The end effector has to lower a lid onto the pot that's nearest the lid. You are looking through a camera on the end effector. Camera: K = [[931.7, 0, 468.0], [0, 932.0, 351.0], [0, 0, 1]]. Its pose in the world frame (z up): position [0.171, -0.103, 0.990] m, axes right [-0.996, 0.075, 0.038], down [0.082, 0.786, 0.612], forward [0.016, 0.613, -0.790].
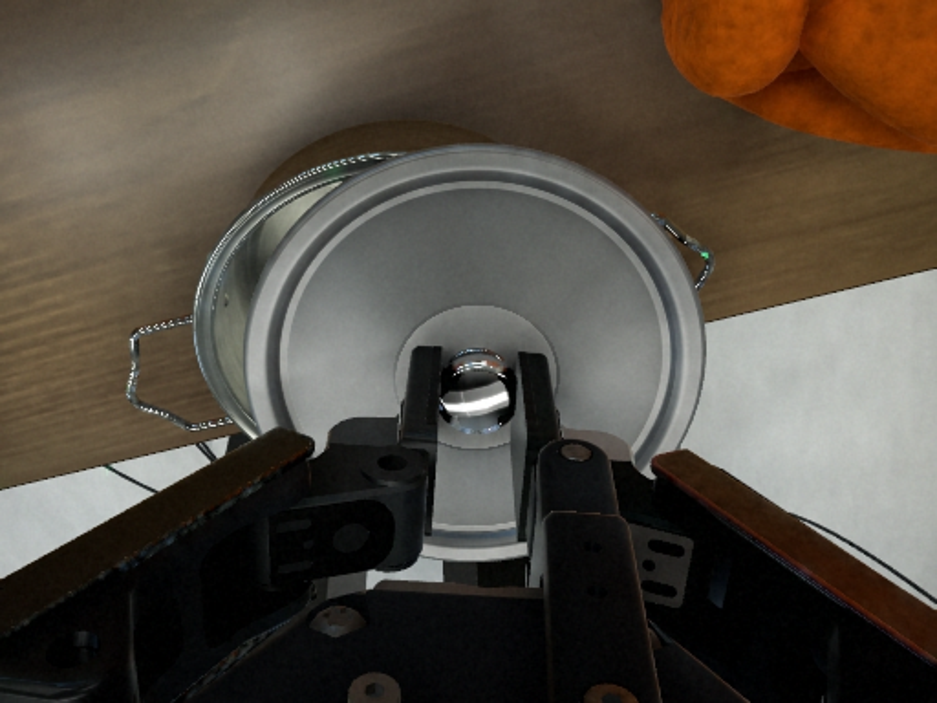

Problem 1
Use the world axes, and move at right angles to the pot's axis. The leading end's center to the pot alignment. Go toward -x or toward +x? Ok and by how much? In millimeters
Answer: +x, 16.3 mm
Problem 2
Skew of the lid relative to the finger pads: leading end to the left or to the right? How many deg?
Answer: Left, 2°
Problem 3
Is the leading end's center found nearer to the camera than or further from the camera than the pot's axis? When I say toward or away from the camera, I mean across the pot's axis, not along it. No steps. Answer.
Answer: Nearer
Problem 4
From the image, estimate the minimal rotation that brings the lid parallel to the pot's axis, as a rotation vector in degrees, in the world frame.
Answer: [-13, 1, 0]
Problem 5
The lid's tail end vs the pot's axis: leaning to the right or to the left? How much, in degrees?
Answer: 0°
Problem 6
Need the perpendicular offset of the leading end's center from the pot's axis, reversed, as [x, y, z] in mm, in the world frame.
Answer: [16.3, 8.0, 0.0]
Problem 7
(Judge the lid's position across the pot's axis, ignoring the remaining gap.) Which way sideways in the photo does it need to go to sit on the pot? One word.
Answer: left
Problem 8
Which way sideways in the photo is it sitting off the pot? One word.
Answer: right
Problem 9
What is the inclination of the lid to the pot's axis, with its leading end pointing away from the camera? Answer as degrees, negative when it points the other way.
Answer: +13
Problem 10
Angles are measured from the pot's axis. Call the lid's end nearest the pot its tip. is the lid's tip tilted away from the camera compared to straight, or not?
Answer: yes
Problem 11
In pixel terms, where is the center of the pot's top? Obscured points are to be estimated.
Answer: [408, 348]
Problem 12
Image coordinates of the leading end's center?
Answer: [478, 359]
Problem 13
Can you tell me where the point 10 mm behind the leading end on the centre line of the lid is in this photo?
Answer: [480, 380]
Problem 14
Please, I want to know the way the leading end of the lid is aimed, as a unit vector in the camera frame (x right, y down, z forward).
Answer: [-0.03, -0.42, 0.91]
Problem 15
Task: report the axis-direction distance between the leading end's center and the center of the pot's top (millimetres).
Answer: 16.2 mm
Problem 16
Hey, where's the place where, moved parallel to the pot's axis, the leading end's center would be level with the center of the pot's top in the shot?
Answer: [475, 315]
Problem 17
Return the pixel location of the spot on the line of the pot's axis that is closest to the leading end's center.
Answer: [407, 393]
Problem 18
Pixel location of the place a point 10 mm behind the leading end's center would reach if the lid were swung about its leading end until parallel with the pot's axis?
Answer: [481, 389]
